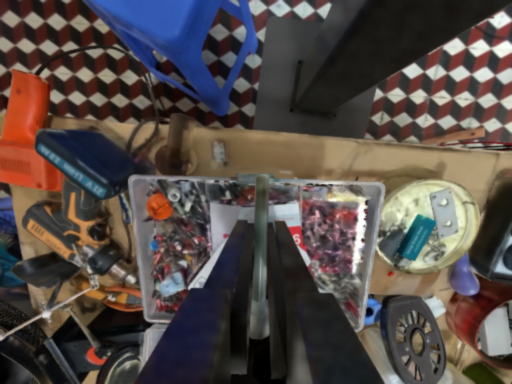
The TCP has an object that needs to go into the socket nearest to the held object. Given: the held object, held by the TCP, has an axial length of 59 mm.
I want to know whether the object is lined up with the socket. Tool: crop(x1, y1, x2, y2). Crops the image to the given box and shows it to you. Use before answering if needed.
crop(160, 194, 350, 384)
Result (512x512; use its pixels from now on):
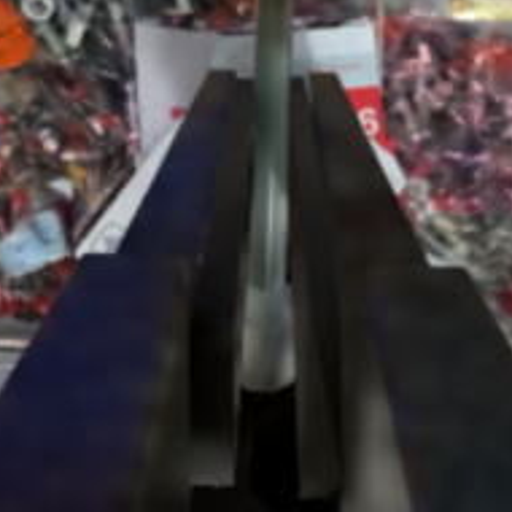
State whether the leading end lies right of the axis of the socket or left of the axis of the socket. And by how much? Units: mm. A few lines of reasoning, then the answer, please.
Leading end at x=261, y=370, socket at x=296, y=460
Gap along the axis ≈ 8.8 mm
Pushed straight in, it lands at x=258, y=421
Its miss has a component of 40.2 px left
Scale that way ≈ 7.25 px/mm
Offset = 40.2 / 7.25 = 5.5 mm
Answer: left, 5.5 mm
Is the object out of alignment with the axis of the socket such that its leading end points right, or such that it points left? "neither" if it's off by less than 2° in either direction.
neither
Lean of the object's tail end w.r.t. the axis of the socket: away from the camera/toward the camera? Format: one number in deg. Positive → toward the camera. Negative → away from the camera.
-8
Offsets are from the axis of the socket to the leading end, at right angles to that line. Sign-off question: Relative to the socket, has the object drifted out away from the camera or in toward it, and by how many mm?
Out away from the camera, 4.3 mm
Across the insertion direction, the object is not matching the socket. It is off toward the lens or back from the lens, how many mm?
Back from the lens, 4.3 mm.
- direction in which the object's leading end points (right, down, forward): [-0.05, 1.00, 0.05]
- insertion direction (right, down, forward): [-0.05, 0.98, 0.20]
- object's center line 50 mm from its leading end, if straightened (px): x=280, y=25
